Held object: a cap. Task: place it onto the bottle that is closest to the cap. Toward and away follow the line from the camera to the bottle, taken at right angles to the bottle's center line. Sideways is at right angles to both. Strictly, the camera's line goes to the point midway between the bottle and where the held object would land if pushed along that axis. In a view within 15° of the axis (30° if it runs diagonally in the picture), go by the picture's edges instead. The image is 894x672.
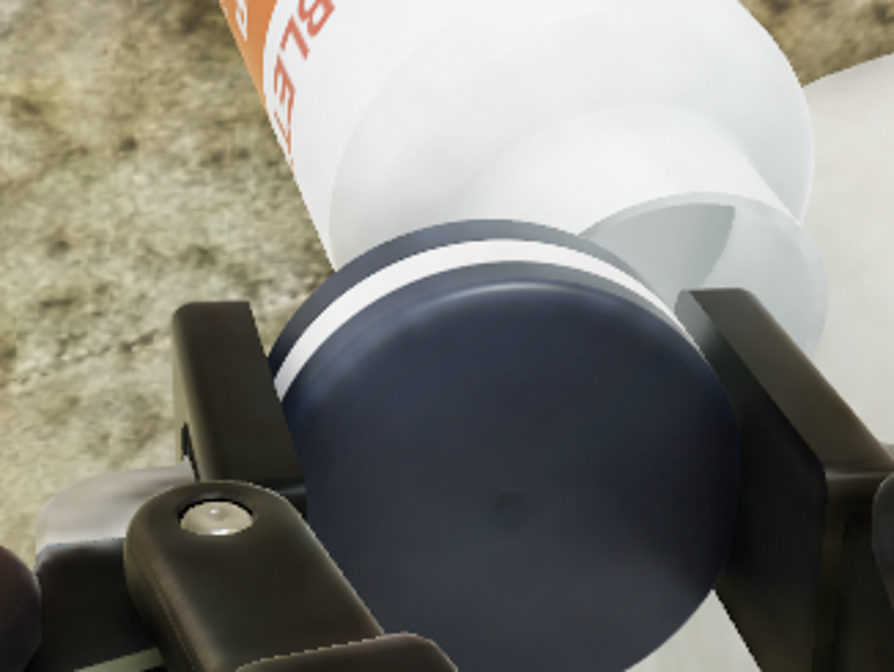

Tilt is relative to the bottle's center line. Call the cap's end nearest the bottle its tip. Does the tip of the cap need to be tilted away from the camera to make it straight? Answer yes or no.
no
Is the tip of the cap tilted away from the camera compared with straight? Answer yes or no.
yes
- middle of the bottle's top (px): (663, 337)
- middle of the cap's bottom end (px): (473, 425)
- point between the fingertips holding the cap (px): (460, 393)
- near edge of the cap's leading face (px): (368, 246)
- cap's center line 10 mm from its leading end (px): (497, 481)
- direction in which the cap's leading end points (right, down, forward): [-0.03, -0.31, 0.95]
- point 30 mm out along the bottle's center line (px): (815, 569)
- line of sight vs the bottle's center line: 44.3°
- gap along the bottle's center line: 5.5 mm
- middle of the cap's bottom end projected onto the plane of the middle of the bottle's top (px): (454, 386)
